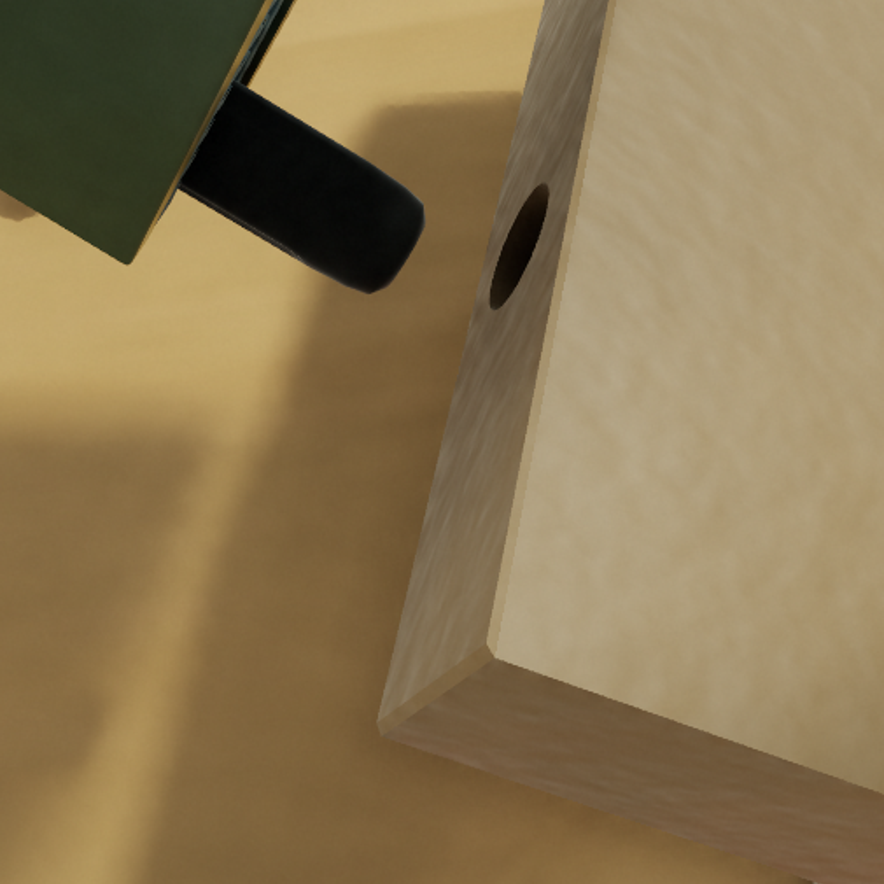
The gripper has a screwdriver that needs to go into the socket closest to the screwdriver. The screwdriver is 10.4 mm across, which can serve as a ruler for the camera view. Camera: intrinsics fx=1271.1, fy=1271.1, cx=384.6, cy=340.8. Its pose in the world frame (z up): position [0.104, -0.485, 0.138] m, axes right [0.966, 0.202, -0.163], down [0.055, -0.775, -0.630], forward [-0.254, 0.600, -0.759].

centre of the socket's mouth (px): [518, 246]
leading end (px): [405, 254]
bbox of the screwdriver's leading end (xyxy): [377, 208, 433, 301]
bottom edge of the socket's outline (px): [492, 310]
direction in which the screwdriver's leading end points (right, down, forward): [0.85, 0.51, 0.13]
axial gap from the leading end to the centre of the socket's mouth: 7.1 mm
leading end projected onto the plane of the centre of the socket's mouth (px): [479, 284]
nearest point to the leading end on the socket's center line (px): [437, 214]
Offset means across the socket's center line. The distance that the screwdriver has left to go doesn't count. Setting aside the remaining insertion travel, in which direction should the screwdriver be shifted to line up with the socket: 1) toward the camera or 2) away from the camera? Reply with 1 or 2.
1
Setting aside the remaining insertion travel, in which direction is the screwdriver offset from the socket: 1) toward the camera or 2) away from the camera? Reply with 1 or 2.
2
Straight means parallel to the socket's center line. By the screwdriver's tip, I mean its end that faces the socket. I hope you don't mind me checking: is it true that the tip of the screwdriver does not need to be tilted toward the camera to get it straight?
Yes
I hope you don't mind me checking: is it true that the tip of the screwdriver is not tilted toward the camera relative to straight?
No
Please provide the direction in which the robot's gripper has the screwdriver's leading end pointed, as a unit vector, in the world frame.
[0.82, -0.14, -0.55]
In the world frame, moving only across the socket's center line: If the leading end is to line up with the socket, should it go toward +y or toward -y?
-y
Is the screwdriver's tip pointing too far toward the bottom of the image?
Yes
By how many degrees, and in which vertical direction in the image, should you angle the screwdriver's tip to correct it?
9° up
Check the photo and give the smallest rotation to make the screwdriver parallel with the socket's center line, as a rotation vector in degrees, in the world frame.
[4, -5, 7]
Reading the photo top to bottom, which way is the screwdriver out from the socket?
Toward the bottom
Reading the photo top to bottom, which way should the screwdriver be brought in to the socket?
Toward the top
